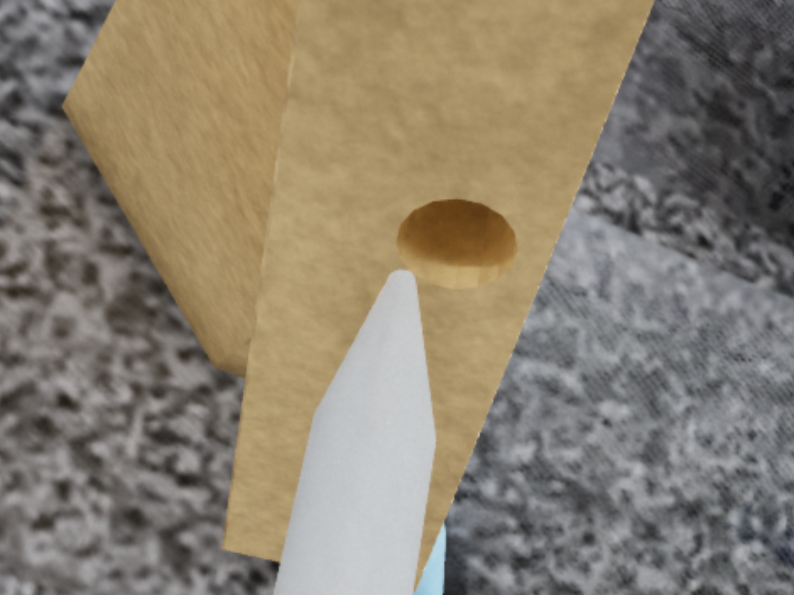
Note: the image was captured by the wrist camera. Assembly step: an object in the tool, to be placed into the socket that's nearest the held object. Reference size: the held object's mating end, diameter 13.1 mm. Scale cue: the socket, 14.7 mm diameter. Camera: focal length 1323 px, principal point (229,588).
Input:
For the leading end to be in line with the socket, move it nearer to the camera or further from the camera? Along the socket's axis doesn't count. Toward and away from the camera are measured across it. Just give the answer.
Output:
Further
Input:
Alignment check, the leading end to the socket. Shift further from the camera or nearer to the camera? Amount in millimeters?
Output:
9.0 mm further
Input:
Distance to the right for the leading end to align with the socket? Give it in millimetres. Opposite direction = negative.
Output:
5.5
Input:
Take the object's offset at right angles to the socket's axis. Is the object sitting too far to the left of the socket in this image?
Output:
Yes
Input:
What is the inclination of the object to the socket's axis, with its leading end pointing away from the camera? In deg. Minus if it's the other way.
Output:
-1
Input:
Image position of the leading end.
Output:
(402,279)
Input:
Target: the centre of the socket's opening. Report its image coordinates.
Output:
(456,245)
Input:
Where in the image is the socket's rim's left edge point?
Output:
(396,236)
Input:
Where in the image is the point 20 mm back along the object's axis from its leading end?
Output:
(375,419)
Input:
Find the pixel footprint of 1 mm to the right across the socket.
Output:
8.1
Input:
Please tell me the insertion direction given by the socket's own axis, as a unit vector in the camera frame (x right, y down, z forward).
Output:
[0.21, -0.84, 0.50]
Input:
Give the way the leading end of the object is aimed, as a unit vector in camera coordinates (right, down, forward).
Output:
[0.20, -0.85, 0.48]
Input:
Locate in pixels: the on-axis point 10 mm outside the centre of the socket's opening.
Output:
(446,304)
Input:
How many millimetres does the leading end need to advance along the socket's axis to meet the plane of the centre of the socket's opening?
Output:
15.9 mm
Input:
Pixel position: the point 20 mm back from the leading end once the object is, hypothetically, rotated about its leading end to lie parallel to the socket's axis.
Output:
(375,416)
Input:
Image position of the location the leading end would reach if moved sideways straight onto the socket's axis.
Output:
(440,341)
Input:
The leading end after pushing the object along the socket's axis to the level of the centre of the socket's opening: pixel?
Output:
(421,182)
